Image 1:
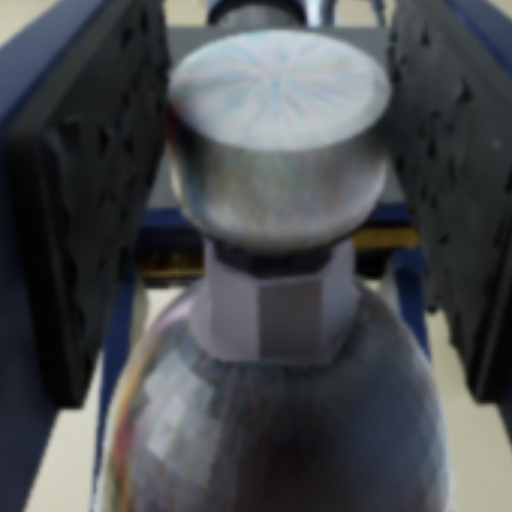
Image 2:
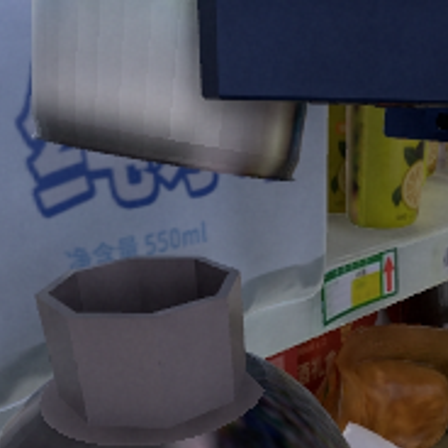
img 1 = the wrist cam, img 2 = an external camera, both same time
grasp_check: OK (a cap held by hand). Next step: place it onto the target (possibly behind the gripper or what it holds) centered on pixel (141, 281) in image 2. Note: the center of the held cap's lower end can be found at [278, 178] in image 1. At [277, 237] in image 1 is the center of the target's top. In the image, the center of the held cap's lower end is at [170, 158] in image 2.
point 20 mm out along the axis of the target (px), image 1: [278, 131]
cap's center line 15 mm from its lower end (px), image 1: [278, 97]
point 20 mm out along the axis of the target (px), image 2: [117, 113]
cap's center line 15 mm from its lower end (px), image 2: [182, 19]
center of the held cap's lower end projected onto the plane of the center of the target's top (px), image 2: [182, 273]
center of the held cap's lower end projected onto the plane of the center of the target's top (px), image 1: [278, 257]
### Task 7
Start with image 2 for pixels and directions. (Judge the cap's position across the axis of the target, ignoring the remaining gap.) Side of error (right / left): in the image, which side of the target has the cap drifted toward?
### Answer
Right
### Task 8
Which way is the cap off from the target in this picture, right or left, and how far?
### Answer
Right, 6 mm
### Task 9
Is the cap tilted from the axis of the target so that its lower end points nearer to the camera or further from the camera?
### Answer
nearer
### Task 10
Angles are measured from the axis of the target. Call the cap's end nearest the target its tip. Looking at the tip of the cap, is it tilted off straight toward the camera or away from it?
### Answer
Toward
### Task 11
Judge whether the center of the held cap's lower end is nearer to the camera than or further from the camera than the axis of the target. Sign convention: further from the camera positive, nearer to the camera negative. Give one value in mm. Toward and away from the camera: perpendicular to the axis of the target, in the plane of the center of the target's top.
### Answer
2
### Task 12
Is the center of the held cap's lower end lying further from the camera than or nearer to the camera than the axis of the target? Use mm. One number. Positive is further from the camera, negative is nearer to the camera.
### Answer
2
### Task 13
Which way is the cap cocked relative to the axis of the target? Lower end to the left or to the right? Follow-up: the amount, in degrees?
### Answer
left, 12°
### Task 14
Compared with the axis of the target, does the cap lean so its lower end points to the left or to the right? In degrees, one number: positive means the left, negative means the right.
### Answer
12
